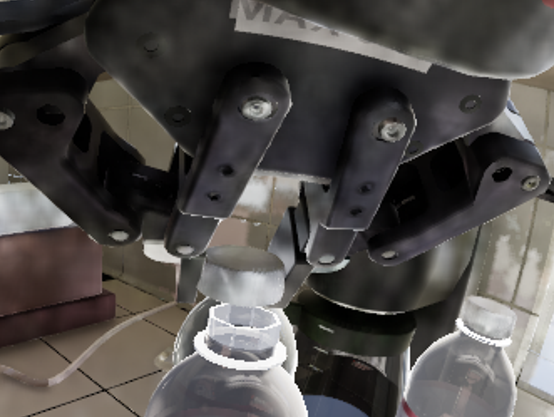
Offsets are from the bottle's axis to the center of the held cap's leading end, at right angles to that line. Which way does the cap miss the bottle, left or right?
left

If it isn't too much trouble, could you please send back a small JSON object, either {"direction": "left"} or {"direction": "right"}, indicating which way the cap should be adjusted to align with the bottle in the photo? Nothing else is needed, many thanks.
{"direction": "right"}

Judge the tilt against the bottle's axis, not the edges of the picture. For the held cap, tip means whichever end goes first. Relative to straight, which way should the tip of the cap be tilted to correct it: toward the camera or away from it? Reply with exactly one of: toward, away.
toward

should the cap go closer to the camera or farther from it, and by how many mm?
closer to the camera, 8.2 mm

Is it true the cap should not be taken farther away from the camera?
Yes

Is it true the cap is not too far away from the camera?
No
